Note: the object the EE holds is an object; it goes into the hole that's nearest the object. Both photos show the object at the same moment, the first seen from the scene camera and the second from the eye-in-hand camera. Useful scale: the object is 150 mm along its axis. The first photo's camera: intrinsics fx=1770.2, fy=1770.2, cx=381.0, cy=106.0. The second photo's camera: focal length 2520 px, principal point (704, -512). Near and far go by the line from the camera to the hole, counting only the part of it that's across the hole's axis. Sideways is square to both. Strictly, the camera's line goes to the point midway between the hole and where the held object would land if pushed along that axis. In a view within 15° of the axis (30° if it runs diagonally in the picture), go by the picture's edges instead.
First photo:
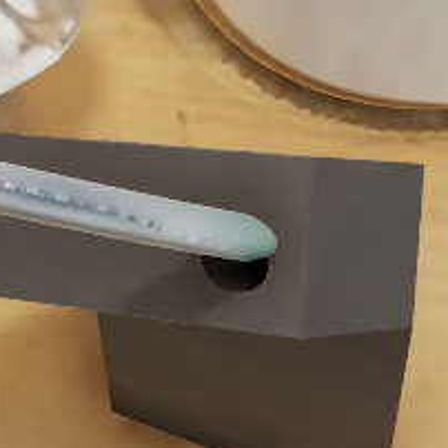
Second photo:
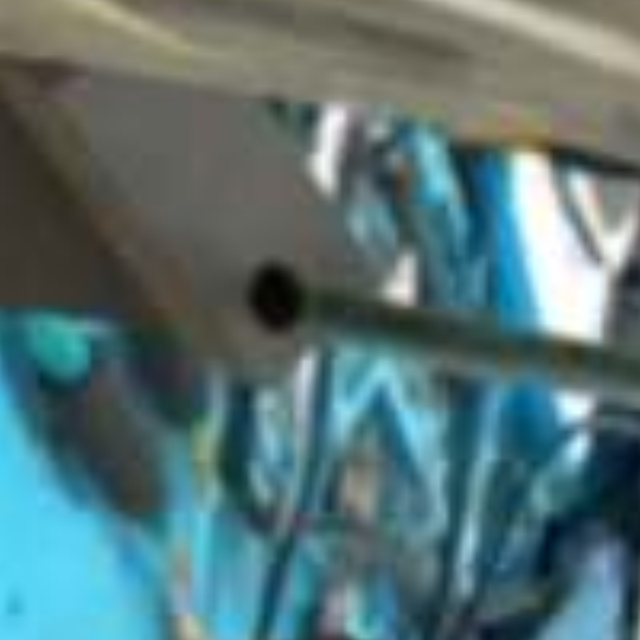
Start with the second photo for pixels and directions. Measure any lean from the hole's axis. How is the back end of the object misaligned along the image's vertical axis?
Tilted up

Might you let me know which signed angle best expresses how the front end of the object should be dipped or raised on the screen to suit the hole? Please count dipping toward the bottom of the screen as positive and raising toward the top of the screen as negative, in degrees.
-9°

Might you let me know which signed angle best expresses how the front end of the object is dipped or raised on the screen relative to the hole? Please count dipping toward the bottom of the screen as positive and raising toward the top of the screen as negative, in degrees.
+9°

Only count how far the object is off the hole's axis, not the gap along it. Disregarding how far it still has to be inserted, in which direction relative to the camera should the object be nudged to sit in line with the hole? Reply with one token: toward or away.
toward

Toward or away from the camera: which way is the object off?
Away from the camera

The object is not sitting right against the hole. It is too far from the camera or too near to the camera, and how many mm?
Too far from the camera, by 4.4 mm.
